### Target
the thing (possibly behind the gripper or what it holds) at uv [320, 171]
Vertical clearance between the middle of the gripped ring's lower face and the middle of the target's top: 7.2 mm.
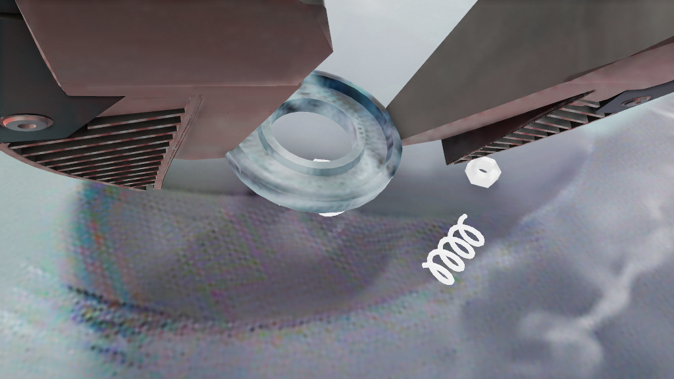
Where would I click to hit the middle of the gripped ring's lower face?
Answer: (310, 141)
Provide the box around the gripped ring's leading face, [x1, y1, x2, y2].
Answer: [220, 83, 394, 213]
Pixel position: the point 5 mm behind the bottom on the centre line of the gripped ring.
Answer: (314, 128)
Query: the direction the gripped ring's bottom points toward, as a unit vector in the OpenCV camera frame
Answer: [-0.23, 0.61, 0.76]
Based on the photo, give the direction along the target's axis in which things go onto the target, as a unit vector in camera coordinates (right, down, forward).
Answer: [-0.04, 0.60, 0.80]
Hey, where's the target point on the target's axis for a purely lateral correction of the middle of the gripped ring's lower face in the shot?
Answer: (321, 153)
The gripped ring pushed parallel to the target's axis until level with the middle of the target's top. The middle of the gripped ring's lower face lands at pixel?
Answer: (310, 158)
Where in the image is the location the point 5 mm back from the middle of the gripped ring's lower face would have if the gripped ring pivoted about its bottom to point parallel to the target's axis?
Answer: (310, 128)
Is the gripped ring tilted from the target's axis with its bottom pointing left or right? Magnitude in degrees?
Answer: left, 11 deg
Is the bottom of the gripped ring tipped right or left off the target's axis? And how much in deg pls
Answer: left, 11 deg
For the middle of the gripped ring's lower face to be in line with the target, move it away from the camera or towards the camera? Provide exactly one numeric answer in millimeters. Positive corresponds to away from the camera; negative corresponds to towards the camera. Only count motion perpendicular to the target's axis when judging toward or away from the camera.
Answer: -4.4
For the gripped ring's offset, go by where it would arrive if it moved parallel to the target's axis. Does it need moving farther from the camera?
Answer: No.
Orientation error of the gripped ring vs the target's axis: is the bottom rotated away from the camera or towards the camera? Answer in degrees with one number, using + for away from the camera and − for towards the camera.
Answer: -1
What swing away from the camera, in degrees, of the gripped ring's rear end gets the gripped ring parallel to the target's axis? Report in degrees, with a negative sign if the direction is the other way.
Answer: -1
